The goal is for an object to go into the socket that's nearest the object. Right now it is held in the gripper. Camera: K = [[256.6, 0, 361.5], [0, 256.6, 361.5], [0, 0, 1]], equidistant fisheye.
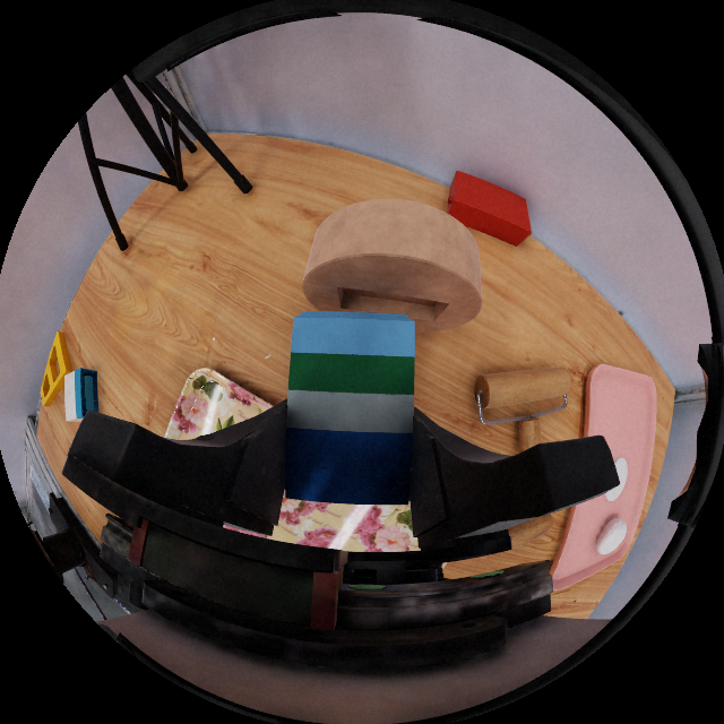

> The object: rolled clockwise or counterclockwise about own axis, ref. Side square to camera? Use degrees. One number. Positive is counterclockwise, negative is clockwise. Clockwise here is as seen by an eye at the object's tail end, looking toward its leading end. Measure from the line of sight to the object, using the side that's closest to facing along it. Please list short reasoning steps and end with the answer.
Across its leading end, its midline runs from [304, 318] to [405, 322]
Square to the camera, that would run from [304, 317] to [405, 322]
So it's rolled about 2° counterclockwise
So: 2
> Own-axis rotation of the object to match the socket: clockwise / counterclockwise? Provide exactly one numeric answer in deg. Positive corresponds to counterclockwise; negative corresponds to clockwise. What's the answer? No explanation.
-1
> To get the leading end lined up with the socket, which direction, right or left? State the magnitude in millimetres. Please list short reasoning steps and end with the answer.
Leading end at [354, 319], socket at [391, 305]
Gap along the axis ≈ 14.7 mm
Pushed straight in, it lands at [358, 297]
Its miss has a component of 33.5 px left
Scale that way ≈ 1.63 px/mm
Offset = 33.5 / 1.63 = 20.6 mm
So: 20.6 mm right
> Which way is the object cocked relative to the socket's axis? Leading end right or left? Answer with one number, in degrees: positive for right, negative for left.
-5
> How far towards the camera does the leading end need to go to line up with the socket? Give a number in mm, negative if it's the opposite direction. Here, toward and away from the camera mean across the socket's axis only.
-6.2
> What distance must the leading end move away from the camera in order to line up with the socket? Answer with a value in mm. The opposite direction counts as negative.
6.2
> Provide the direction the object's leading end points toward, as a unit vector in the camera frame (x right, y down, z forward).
[0.04, -0.99, 0.17]
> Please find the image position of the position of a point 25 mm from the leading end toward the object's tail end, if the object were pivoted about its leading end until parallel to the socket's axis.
[348, 361]
